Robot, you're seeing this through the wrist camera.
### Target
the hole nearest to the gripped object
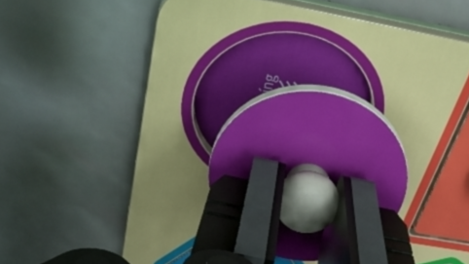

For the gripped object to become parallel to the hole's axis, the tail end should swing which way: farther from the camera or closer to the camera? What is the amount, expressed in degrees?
7° farther

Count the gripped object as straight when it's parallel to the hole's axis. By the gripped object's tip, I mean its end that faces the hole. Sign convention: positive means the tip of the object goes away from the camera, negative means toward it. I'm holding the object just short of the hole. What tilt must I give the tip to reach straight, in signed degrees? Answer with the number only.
-7
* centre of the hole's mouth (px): (283, 113)
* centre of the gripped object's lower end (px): (307, 174)
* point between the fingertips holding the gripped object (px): (302, 225)
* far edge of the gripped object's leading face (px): (312, 252)
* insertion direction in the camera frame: [-0.04, -0.61, 0.79]
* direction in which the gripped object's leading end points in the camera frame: [0.04, -0.51, 0.86]
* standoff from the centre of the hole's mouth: 24 mm
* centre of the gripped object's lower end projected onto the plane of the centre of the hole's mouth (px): (301, 112)
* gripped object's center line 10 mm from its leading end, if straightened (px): (310, 204)
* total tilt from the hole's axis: 8°
